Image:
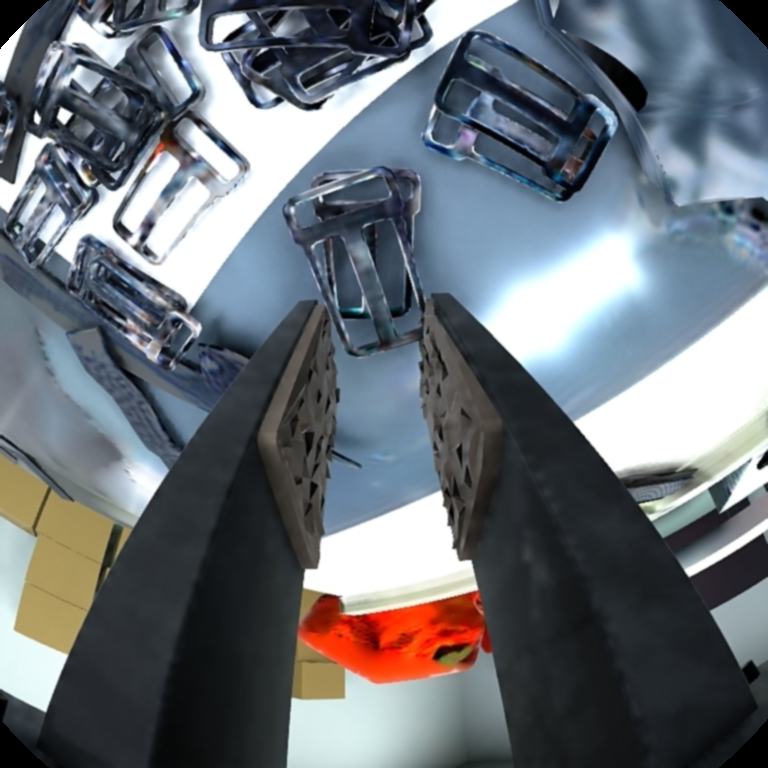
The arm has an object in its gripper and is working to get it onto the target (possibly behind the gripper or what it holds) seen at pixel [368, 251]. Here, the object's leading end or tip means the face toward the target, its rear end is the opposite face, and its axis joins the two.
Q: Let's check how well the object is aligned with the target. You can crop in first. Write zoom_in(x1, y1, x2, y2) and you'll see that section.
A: zoom_in(240, 150, 520, 430)
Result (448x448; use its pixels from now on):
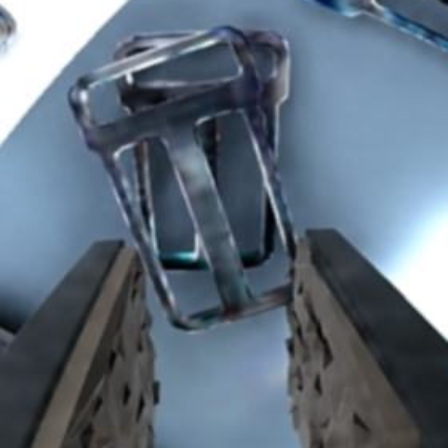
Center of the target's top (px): x=205, y=162
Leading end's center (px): x=199, y=186
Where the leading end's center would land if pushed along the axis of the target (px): x=200, y=163

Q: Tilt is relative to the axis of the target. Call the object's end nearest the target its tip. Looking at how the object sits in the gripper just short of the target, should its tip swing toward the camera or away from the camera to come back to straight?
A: Its tip should swing 15° toward the camera.

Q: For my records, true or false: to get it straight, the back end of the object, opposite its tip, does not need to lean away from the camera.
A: False

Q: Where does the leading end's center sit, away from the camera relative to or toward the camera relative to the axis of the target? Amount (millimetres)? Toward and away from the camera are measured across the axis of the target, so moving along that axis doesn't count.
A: 0 mm
